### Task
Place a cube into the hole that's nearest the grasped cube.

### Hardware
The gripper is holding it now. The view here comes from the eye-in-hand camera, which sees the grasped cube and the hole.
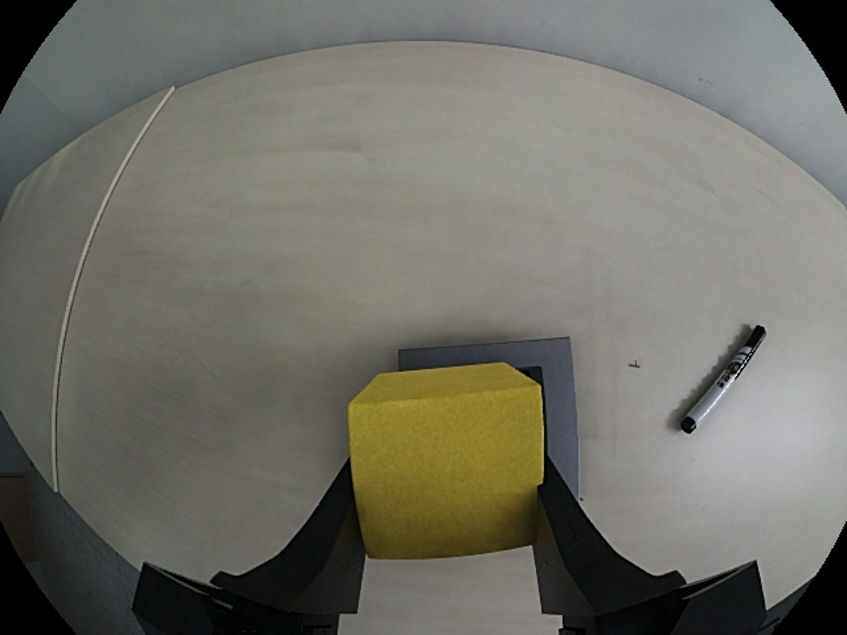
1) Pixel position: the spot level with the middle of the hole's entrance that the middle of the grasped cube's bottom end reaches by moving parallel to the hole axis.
(446, 424)
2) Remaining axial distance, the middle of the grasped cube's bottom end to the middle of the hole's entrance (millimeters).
Hard to tell from nearly end-on: roughly 18 to 37 mm. A side view would settle it.
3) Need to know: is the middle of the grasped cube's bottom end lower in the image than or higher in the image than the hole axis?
higher
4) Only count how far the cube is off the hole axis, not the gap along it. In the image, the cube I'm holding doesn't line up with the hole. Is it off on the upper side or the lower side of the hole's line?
upper
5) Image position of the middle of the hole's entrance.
(489, 428)
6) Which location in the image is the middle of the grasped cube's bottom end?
(446, 429)
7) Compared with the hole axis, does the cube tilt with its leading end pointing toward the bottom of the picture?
no
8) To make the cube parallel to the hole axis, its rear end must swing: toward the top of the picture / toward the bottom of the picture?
up
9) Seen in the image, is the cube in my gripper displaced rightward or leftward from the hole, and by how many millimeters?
Leftward, 24.2 mm
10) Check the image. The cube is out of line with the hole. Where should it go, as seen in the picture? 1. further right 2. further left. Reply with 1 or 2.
1
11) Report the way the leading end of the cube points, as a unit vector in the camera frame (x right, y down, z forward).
[0.04, 0.01, 1.00]
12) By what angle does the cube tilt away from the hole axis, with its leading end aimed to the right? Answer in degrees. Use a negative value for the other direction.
-1
